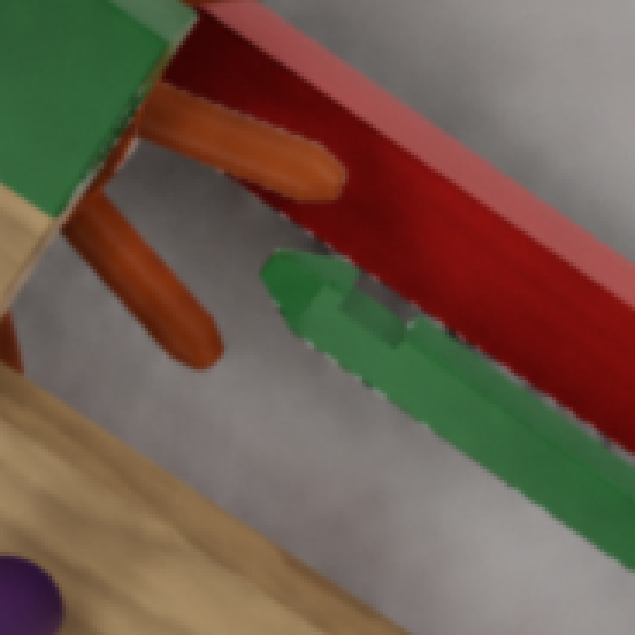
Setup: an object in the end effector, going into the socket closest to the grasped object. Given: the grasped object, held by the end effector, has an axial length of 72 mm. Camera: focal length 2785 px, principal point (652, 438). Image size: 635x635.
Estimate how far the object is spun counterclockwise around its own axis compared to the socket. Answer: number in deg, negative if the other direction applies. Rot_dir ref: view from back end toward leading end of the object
9

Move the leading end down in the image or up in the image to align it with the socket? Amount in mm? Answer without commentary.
Up, 1.8 mm

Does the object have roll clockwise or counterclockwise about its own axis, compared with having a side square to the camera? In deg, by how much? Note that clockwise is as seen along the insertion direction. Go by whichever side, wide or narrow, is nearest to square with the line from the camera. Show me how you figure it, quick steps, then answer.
Across its leading end, its midline runs from (255, 277) to (279, 243)
Square to the camera, that would run from (253, 279) to (281, 241)
So it's rolled about 29° counterclockwise
So: Counterclockwise, 29°

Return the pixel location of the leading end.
(267, 260)

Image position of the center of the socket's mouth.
(118, 128)

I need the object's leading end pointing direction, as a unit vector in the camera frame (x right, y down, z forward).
[-0.80, -0.58, -0.15]

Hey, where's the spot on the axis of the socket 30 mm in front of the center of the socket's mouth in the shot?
(483, 373)

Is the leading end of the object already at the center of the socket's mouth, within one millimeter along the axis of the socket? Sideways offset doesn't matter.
No

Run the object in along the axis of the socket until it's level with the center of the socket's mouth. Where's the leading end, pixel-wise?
(102, 149)
